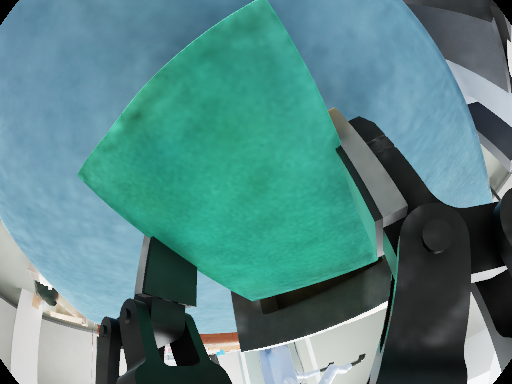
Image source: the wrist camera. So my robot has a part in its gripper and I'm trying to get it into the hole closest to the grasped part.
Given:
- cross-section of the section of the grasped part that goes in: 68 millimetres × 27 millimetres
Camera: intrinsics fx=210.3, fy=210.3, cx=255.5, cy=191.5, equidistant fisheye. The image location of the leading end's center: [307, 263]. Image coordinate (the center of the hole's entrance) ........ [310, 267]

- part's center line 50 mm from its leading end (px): [255, 206]
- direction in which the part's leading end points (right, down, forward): [0.53, 0.63, 0.56]
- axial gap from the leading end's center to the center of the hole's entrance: 6.3 mm
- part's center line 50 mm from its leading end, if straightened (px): [244, 228]
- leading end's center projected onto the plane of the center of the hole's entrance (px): [312, 266]
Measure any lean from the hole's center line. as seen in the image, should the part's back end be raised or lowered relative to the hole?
it should be lowered.
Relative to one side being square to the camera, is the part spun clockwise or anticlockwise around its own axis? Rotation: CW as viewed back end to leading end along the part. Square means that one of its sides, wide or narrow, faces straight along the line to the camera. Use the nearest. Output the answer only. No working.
clockwise
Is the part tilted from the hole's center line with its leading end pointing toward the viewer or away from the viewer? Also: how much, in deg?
toward, 3°
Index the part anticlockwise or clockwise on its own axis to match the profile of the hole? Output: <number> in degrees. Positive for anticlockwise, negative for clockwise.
6
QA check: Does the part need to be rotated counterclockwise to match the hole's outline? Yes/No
Yes
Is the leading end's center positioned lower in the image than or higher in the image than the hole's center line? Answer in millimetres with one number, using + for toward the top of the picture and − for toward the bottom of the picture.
1.0
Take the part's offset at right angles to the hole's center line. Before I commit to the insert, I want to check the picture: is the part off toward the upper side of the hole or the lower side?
It's off toward the upper side in the picture.
